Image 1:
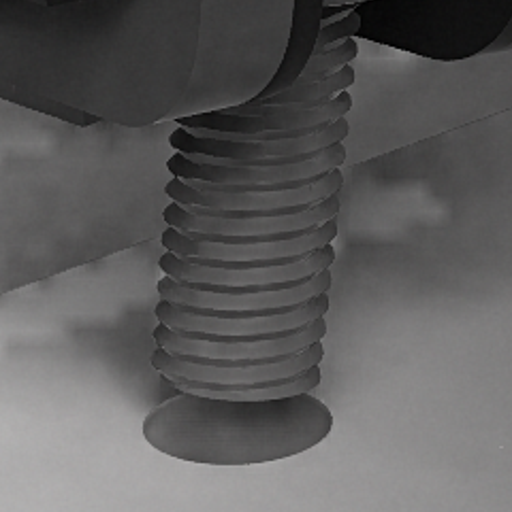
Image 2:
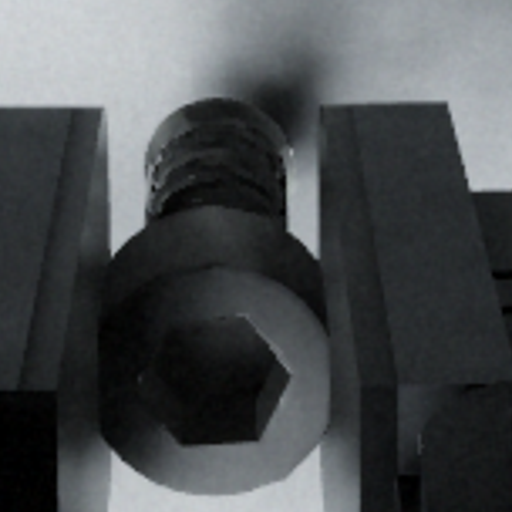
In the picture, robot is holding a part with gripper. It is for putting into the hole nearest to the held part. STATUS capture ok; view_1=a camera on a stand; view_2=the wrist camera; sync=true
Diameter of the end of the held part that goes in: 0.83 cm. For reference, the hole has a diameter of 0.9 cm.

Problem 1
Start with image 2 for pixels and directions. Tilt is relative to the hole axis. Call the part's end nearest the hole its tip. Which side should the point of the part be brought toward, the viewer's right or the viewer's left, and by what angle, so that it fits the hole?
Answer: The viewer's right, 6°

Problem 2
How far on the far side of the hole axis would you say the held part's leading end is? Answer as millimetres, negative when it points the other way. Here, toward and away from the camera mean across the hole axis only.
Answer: 0

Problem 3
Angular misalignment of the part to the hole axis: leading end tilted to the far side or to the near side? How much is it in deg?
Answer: Far side, 3°

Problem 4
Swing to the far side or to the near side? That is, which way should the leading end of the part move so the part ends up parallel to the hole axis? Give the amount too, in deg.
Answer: Near side, 3°

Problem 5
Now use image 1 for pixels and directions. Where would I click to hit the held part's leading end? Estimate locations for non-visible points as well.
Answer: x=234, y=373

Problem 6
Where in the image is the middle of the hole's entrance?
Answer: x=236, y=421

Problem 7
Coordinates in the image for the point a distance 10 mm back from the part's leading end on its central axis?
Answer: x=252, y=184

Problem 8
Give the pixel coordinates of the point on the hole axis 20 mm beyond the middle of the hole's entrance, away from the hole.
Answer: x=237, y=49

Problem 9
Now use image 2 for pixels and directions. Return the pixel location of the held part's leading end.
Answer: x=217, y=179

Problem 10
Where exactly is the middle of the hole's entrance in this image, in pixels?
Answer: x=219, y=170

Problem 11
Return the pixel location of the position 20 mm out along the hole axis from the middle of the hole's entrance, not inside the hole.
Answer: x=172, y=308

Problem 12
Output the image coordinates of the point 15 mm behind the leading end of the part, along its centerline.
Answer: x=214, y=278

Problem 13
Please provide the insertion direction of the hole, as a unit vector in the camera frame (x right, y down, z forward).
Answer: [0.11, -0.22, 0.97]

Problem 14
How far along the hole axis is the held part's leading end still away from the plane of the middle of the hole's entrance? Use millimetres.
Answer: 3 mm

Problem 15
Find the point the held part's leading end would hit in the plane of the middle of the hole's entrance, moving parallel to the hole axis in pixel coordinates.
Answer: x=222, y=163

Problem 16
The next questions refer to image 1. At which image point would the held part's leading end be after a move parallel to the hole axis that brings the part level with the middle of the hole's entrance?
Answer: x=234, y=417
